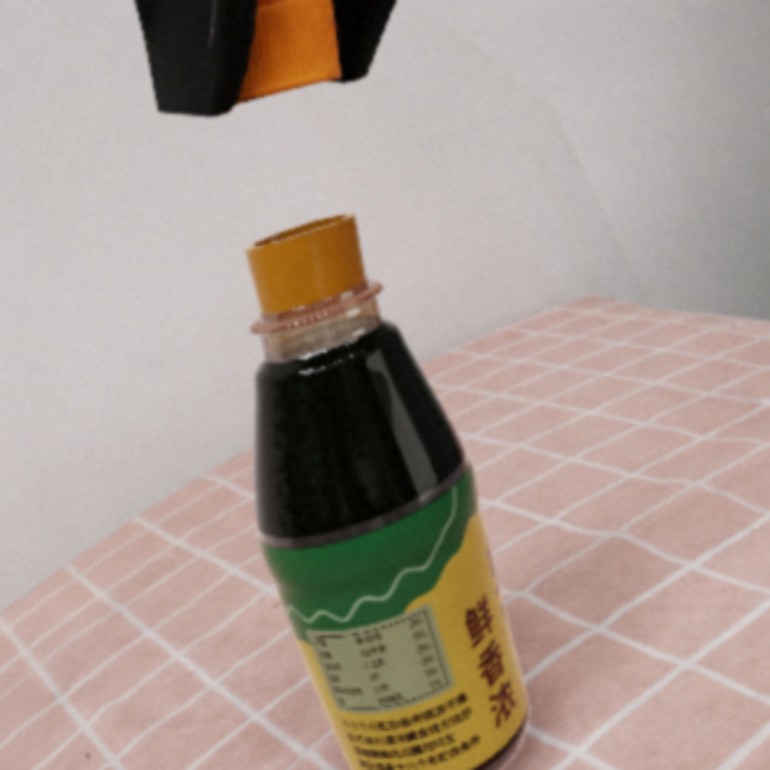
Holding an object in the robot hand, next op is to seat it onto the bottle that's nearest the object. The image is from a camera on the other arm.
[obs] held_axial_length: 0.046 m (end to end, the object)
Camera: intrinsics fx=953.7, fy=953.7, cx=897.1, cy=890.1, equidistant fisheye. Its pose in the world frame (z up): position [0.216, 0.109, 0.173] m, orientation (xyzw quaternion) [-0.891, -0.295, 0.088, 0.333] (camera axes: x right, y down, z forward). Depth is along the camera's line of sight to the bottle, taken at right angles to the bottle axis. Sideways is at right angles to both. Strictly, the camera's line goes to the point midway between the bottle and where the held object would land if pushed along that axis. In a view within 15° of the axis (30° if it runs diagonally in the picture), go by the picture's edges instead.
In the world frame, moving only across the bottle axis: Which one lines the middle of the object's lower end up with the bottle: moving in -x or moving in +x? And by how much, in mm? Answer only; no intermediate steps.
+x, 2 mm
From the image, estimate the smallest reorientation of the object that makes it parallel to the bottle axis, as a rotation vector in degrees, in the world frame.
[1, -3, 0]
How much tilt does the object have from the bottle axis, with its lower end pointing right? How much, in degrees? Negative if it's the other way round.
-2
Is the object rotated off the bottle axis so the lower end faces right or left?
left
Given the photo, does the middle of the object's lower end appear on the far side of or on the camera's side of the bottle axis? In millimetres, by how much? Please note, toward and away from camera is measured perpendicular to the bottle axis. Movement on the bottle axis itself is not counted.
Unclear from this view: somewhere between 16 mm to the camera's side and 10 mm to the far side. A closer look or another angle would help.
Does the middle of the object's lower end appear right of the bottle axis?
no
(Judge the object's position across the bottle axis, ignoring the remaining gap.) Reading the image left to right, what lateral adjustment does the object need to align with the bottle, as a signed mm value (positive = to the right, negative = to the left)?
+2 mm
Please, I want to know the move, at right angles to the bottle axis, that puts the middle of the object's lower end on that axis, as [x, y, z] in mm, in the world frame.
[2.5, 0.7, 0.0]
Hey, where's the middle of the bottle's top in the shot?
(299, 230)
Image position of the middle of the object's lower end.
(269, 95)
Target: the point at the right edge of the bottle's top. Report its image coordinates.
(355, 212)
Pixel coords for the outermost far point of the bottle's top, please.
(298, 225)
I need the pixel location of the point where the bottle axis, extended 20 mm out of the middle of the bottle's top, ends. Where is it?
(284, 146)
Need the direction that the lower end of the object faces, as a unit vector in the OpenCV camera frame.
[-0.09, 0.63, 0.77]
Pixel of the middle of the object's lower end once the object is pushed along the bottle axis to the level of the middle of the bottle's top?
(292, 231)
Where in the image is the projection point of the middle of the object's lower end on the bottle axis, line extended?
(276, 92)
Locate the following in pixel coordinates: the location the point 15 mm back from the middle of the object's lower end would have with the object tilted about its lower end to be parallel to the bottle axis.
(261, 32)
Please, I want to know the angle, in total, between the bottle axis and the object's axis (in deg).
3°
